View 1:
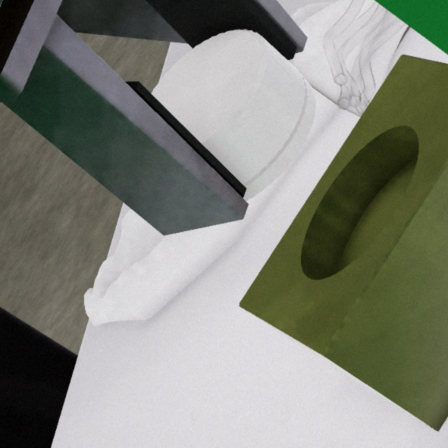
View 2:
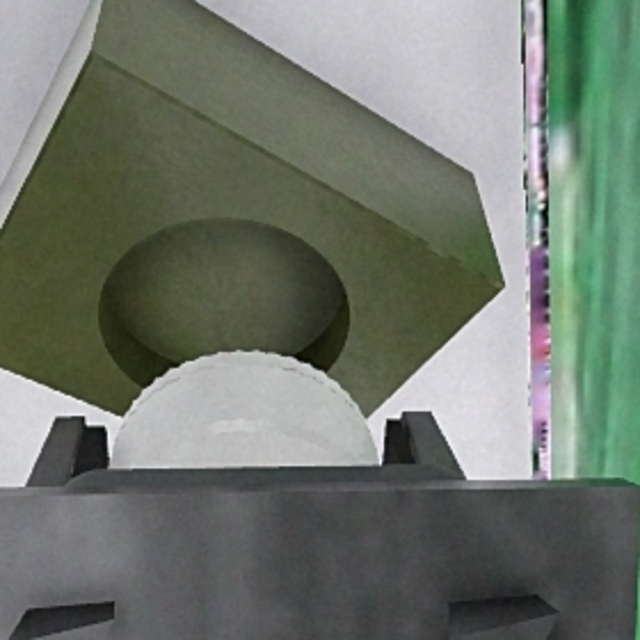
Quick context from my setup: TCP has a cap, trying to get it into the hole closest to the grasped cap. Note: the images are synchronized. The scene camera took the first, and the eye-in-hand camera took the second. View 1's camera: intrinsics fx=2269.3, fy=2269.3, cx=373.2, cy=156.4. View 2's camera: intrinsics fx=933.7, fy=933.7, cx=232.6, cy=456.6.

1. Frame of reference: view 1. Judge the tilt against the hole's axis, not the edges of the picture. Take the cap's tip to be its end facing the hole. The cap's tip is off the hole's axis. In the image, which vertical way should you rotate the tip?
Up

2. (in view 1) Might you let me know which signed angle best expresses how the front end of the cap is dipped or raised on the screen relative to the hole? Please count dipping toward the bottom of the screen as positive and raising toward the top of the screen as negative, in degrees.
+7.3°

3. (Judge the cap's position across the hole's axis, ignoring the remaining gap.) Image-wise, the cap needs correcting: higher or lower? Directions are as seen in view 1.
Higher

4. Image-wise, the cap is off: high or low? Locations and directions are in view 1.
Low

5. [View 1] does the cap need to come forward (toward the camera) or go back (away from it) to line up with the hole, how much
back, 1.5 mm

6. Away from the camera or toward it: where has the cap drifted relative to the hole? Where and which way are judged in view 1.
Toward it

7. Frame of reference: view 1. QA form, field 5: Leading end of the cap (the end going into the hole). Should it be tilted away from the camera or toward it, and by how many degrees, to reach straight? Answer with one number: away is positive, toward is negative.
-12.0°
